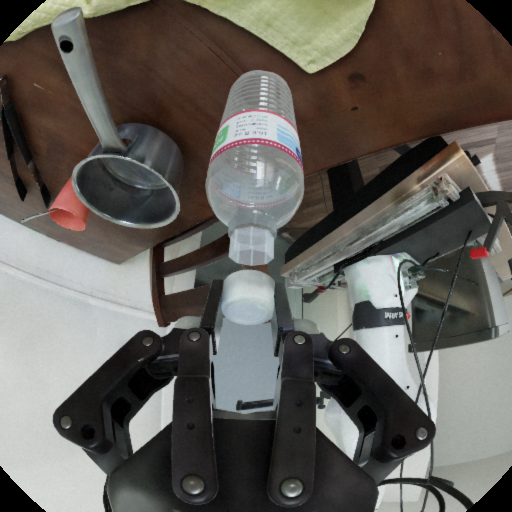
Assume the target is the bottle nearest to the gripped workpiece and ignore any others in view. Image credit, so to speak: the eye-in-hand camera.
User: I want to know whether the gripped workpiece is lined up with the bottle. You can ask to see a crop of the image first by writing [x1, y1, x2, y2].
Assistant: [190, 230, 290, 330]
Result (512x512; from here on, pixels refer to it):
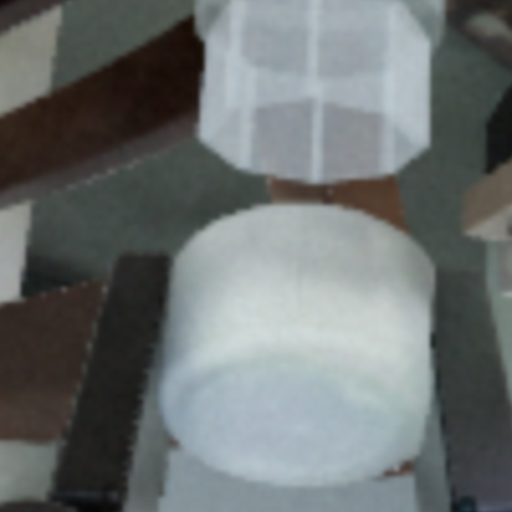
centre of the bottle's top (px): (311, 142)
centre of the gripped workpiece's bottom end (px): (304, 294)
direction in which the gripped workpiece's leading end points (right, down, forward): [0.01, -0.68, 0.73]
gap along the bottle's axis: 14.2 mm
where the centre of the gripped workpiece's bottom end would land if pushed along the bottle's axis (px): (310, 174)
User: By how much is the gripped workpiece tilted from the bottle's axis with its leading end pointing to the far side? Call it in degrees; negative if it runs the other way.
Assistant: 23
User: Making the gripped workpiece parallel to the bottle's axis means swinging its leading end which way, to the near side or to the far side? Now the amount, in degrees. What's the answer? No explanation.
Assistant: 23 degrees to the near side
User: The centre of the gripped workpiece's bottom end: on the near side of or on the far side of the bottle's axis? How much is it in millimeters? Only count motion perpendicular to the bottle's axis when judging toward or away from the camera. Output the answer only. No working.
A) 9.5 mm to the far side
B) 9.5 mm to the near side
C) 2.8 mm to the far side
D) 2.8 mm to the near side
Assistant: A
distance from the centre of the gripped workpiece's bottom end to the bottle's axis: 9.5 mm
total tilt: 23 degrees
